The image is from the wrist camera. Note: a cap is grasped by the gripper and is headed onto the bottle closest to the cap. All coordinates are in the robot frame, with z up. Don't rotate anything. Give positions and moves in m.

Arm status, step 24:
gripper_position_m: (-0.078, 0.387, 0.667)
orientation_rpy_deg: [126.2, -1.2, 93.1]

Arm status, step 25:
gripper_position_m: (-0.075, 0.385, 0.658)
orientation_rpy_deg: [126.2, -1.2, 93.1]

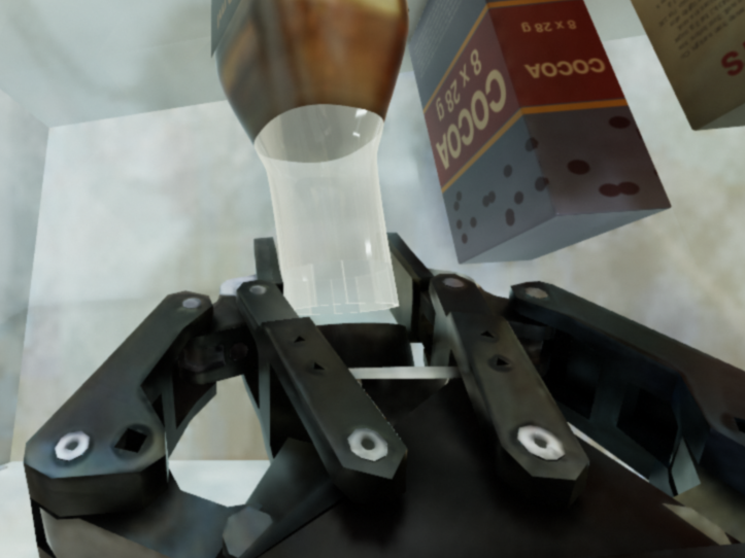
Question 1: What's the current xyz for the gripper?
(-0.075, 0.385, 0.658)

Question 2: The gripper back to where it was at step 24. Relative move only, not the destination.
(-0.003, 0.002, 0.009)

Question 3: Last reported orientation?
[126.2, -1.2, 93.1]
